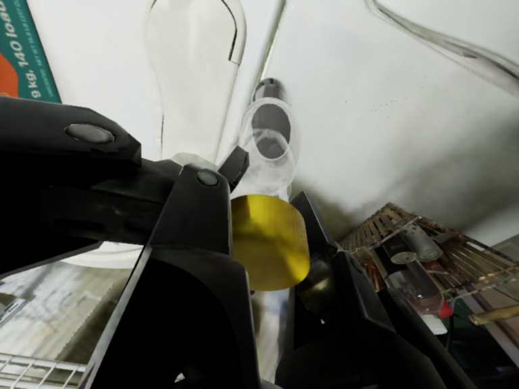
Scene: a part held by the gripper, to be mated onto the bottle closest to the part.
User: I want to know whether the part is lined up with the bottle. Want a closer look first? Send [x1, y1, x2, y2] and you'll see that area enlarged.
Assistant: [170, 150, 340, 320]
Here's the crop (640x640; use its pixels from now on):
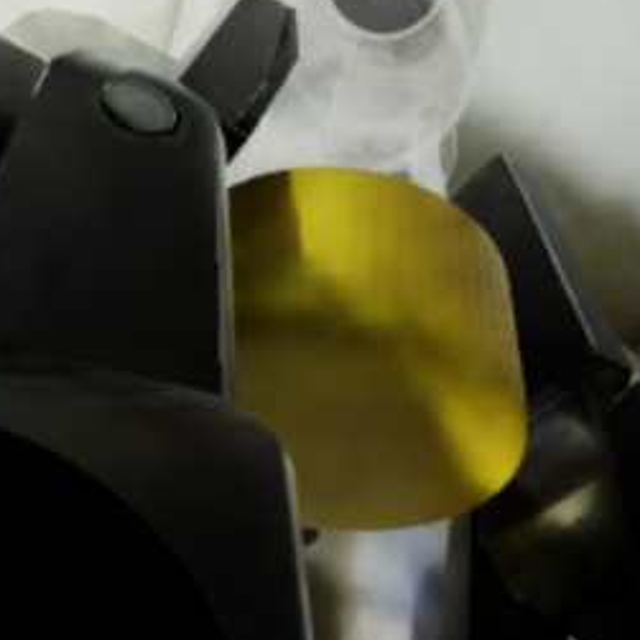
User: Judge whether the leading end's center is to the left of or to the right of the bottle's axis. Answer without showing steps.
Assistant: Right
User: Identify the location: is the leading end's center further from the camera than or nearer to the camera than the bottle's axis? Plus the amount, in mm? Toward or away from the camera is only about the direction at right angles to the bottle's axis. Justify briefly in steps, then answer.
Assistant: Leading end at x=337, y=294, bottle at x=332, y=230
Gap along the axis ≈ 14.1 mm
Pushed straight on, it lands at x=348, y=207
Its miss has a component of 24.7 px nearer to the camera
Scale that way ≈ 5.88 px/mm
Offset = 24.7 / 5.88 = 4.2 mm
=> Nearer, 4.2 mm
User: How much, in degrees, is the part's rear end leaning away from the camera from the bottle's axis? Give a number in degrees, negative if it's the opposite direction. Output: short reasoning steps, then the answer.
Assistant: If it were straight, the part would be seen about 49° from end-on
It's seen about 50° from end-on
Its rear end leans 50 - 49 = 1° further from the camera, so its leading end points nearer to the camera
=> 1
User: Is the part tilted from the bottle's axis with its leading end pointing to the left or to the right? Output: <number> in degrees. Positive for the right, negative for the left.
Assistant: 0
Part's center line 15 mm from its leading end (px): x=321, y=429
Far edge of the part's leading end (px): x=323, y=386
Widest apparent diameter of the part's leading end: 335 px
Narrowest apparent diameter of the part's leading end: 223 px
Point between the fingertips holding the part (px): x=360, y=133
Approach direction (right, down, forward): [0.09, -0.60, 0.79]
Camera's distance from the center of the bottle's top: 7.8 cm
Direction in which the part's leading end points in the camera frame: [0.09, -0.61, 0.79]
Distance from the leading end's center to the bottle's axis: 4.5 mm
